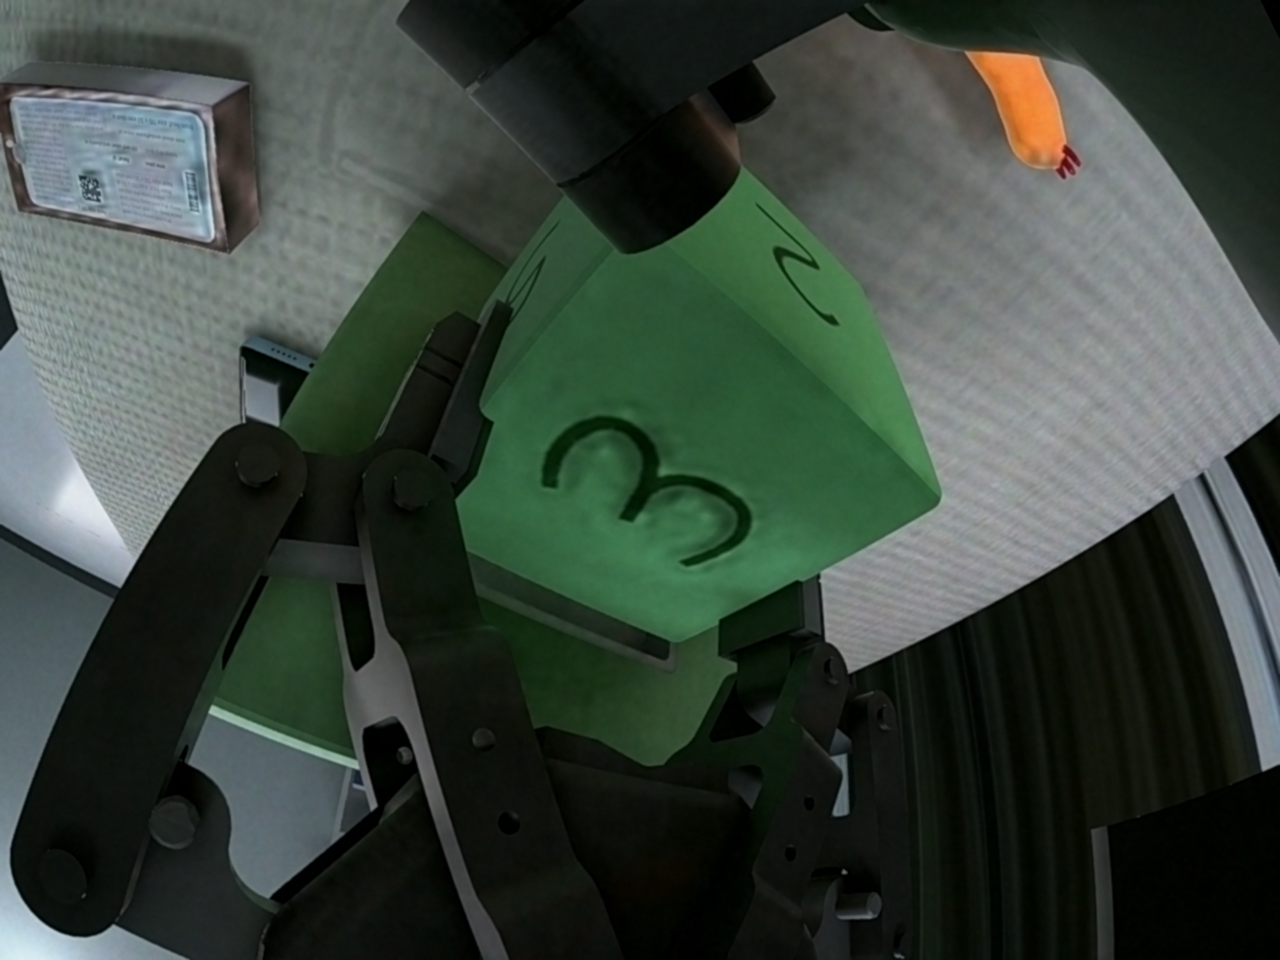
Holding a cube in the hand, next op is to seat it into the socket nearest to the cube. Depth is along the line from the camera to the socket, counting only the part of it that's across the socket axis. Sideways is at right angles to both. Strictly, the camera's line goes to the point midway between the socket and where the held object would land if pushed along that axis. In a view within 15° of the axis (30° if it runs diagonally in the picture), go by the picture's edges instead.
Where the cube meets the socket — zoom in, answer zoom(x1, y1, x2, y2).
zoom(80, 100, 860, 880)
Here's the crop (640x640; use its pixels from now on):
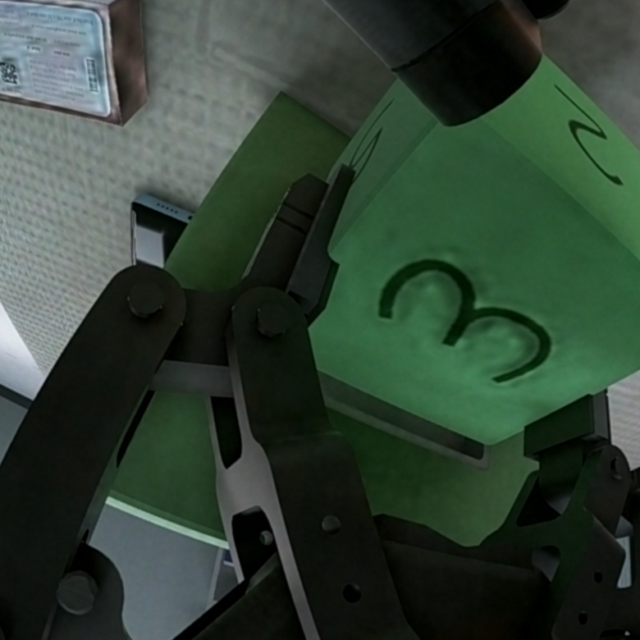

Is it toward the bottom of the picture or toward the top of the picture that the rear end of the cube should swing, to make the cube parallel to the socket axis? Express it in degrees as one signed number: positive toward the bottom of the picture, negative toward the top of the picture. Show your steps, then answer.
Leading end at x=403, y=303
50 mm back along its center line: x=529, y=202
If it were straight, that would be at x=532, y=211
The difference has a component of 9.4 px toward the top of the picture
At about 4.26 px/mm, that's 9.4 / 4.26 = 2.2 mm
Its rear end leans asin(2.2 / 50) = 3° that way, so its leading end points toward the bottom of the picture
Answer: +3

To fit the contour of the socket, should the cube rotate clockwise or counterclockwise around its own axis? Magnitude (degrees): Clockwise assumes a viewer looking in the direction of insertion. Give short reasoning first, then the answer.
Across its leading end, its midline runs from x=300, y=243 to x=490, y=352
Matched to the socket, that would run from x=299, y=243 to x=490, y=352
So it's rolled about 0°
Answer: 0°

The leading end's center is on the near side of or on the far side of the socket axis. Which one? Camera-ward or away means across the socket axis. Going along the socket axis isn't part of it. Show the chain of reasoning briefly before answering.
Leading end at x=403, y=303, socket at x=407, y=324
Gap along the axis ≈ 12.0 mm
Pushed straight in, it lands at x=380, y=319
Its miss has a component of 19.6 px to the near side
Scale that way ≈ 2.24 px/mm
Offset = 19.6 / 2.24 = 8.8 mm
Answer: near side

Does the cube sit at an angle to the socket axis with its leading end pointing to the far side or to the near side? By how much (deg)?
near side, 1°
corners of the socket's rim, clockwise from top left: x=339, y=194, x=491, y=295, x=483, y=462, x=276, y=372
